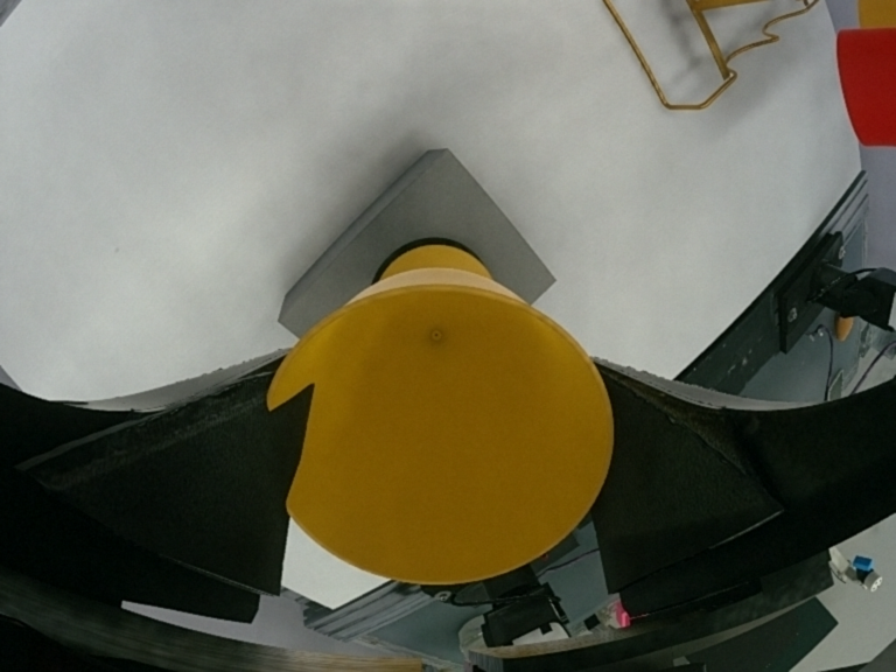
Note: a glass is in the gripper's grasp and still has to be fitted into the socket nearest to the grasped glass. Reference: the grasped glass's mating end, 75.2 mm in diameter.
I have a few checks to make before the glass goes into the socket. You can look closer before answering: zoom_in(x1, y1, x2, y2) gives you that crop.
zoom_in(260, 182, 750, 672)
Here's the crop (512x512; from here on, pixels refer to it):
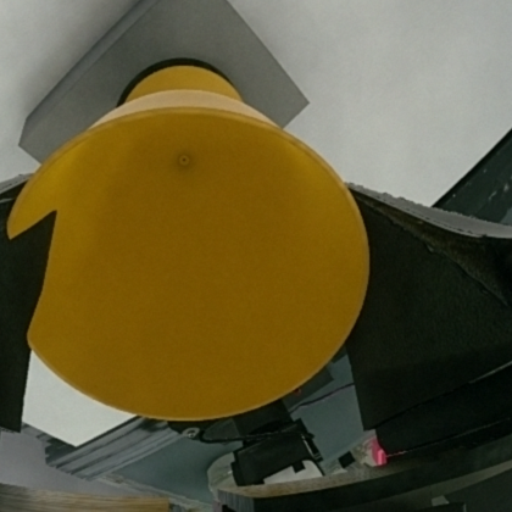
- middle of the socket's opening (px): (179, 122)
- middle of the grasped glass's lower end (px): (184, 131)
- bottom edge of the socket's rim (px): (180, 181)
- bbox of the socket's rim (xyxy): [113, 57, 241, 181]
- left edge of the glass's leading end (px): (119, 134)
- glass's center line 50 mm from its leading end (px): (184, 154)
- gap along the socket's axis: 15.2 mm
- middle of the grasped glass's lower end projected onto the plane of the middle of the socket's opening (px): (178, 122)
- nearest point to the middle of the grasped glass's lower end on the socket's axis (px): (185, 131)
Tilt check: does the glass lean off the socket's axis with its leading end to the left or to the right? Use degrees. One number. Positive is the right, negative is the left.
13.6
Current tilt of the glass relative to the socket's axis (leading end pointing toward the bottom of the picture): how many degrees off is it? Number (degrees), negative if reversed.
8.2
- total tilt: 16.0°
